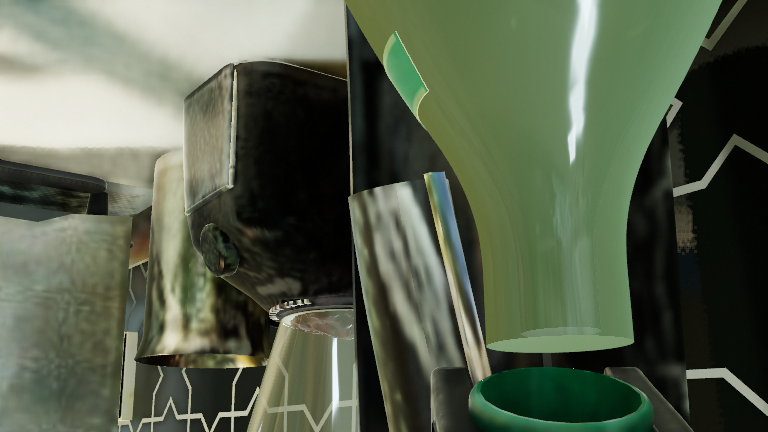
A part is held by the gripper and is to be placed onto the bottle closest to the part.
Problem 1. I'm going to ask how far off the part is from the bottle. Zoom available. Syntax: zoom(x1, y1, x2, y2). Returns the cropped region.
zoom(400, 132, 700, 432)
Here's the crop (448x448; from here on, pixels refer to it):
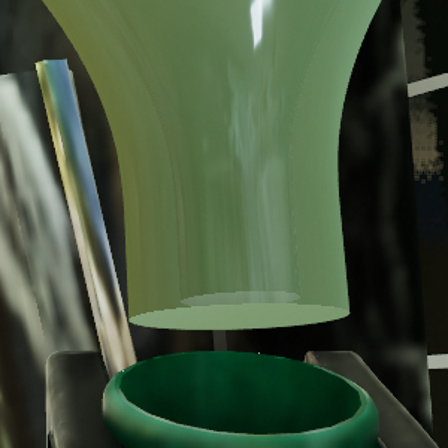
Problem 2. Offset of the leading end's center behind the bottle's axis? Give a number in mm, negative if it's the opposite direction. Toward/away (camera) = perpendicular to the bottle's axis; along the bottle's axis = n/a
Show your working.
Leading end at (238, 389), bottle at (237, 317)
Gap along the axis ≈ 8.2 mm
Pushed straight on, it lands at (233, 318)
Its miss has a component of 0.7 px away from the viewer
Scale that way ≈ 0.99 px/mm
Offset = 0.7 / 0.99 = 0.7 mm
So: 0.7
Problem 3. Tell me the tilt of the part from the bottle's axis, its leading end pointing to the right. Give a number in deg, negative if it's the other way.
5
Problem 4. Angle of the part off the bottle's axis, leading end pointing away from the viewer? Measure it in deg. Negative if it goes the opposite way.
-23
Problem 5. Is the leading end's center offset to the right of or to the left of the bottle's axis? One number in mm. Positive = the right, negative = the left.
-0.4
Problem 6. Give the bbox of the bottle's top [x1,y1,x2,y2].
[128, 303, 349, 329]
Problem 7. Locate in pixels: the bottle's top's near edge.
(236, 303)
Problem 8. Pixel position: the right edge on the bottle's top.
(350, 313)
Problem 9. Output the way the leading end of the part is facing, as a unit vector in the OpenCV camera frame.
[0.00, -0.99, -0.13]
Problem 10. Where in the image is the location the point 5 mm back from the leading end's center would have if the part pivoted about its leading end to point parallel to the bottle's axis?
(241, 434)
